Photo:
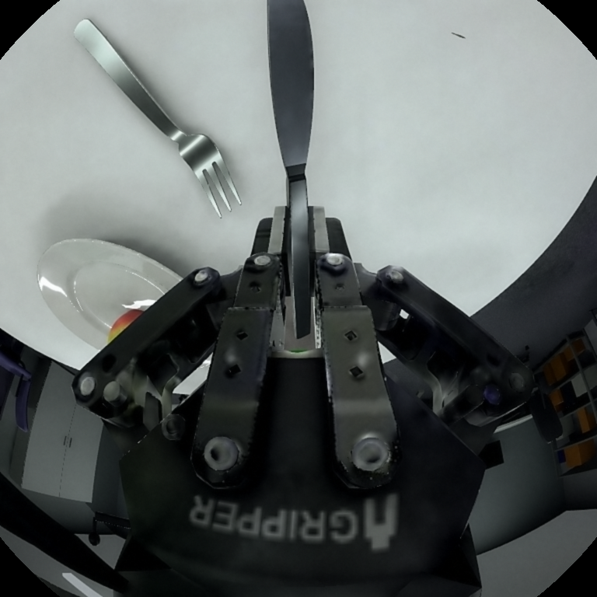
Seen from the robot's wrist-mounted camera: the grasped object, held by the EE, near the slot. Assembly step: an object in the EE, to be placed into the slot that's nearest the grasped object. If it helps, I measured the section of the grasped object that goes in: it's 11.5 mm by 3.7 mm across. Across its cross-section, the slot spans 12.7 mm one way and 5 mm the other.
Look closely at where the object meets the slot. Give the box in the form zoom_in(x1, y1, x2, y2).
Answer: zoom_in(240, 300, 340, 400)
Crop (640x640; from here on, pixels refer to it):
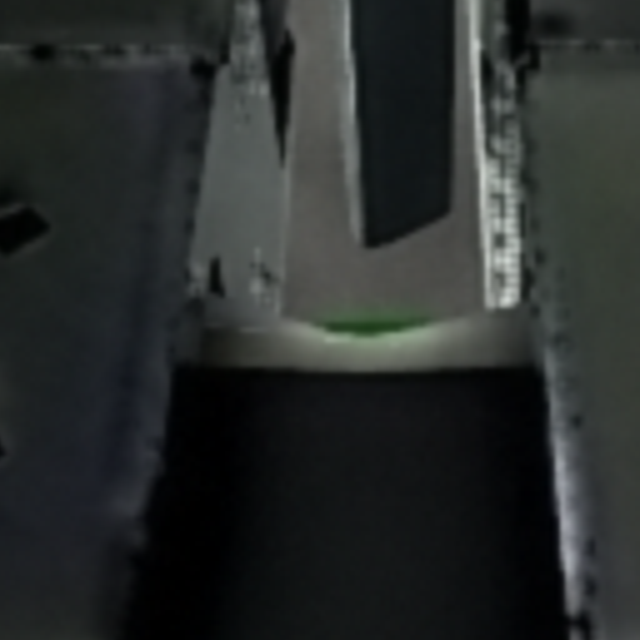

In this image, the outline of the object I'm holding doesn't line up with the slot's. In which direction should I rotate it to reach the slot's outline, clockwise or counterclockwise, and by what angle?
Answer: Clockwise, 26.5°.

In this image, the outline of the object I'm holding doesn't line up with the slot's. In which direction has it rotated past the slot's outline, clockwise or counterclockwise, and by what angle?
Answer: Counterclockwise, 26.5°.

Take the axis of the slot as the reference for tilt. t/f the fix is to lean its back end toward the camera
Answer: true

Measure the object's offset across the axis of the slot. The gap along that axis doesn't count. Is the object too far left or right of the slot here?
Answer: right

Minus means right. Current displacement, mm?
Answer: -4 mm

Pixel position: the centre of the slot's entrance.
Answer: (373, 340)

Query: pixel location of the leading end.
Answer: (402, 224)

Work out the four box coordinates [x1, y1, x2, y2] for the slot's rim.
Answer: [321, 321, 426, 360]

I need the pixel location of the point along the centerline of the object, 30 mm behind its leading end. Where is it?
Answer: (393, 39)

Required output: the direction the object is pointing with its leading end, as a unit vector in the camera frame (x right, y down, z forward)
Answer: [0.04, 0.69, 0.72]

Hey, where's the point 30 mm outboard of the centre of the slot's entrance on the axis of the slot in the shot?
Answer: (366, 213)

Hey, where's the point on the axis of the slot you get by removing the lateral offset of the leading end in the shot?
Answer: (367, 223)

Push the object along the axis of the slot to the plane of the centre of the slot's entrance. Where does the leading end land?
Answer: (404, 341)

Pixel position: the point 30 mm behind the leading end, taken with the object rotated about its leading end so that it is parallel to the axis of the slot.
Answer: (398, 59)
